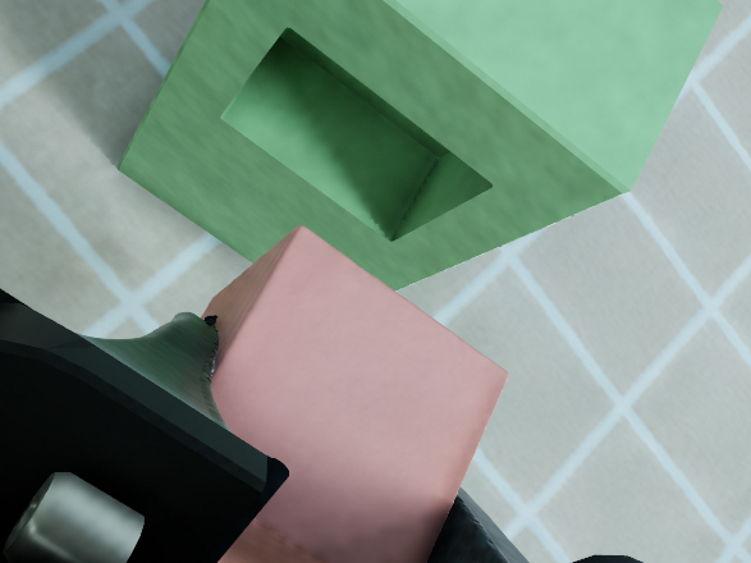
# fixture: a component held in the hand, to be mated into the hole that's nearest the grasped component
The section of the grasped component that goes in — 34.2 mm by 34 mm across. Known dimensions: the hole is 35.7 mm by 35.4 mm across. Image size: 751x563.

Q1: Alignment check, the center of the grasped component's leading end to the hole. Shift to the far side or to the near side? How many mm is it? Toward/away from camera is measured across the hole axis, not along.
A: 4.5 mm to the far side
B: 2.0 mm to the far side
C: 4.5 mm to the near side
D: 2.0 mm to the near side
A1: A
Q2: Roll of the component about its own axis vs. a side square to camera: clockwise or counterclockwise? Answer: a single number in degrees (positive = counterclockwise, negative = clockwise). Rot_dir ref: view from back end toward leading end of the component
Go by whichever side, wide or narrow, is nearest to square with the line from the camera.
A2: -16
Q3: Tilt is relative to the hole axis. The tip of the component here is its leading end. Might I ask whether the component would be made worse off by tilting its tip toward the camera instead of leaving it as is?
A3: No
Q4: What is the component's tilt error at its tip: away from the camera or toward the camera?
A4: The tip is off by 6° away from the camera.
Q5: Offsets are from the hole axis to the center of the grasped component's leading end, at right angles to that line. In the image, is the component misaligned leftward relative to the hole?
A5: No
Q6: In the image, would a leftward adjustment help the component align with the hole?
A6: Yes
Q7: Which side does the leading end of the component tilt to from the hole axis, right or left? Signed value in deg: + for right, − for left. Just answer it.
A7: -1
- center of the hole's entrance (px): [346, 149]
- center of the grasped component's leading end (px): [352, 330]
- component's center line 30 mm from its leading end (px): [252, 517]
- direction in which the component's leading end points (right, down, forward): [0.43, -0.82, 0.39]
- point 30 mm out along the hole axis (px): [246, 311]
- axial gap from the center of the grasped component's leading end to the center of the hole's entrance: 25.8 mm
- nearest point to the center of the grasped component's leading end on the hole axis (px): [261, 287]
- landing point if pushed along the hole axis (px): [434, 186]
